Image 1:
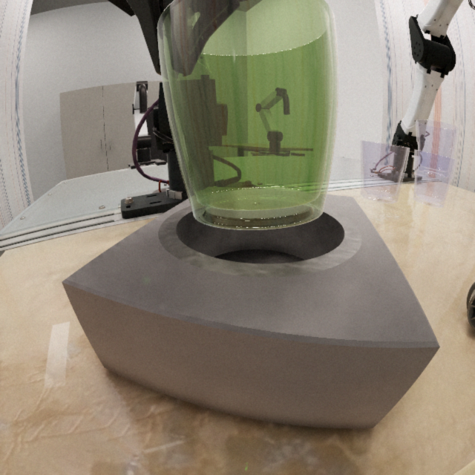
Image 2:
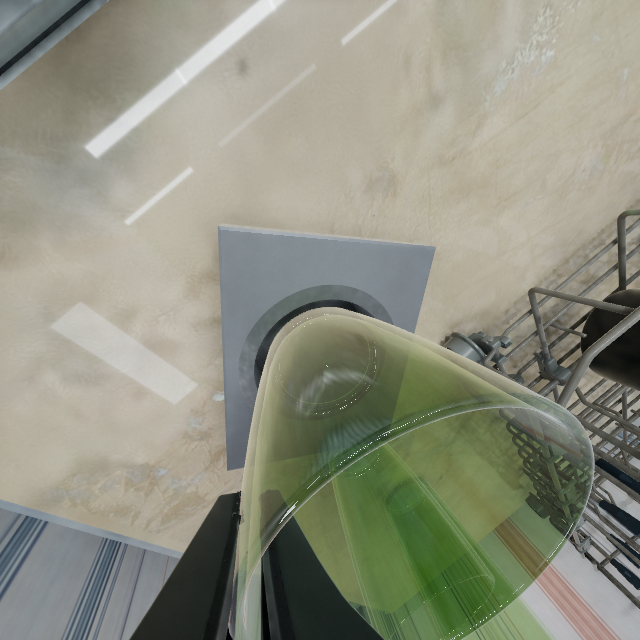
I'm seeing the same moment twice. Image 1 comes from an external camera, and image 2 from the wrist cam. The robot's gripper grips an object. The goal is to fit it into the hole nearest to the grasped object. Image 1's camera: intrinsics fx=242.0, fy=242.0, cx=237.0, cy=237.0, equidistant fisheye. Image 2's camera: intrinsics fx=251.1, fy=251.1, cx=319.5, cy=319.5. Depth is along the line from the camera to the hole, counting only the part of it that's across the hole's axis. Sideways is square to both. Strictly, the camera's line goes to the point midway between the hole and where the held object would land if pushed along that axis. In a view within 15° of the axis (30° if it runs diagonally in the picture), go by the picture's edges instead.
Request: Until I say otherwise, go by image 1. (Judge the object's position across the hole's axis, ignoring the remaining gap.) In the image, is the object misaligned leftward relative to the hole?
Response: Yes
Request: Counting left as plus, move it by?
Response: -1.2 mm
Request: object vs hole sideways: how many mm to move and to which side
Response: 1.2 mm, right
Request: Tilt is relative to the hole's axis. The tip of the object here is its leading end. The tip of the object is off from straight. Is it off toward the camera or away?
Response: toward
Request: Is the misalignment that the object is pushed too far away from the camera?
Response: Yes
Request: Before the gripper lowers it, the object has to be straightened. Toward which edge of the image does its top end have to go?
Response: Right
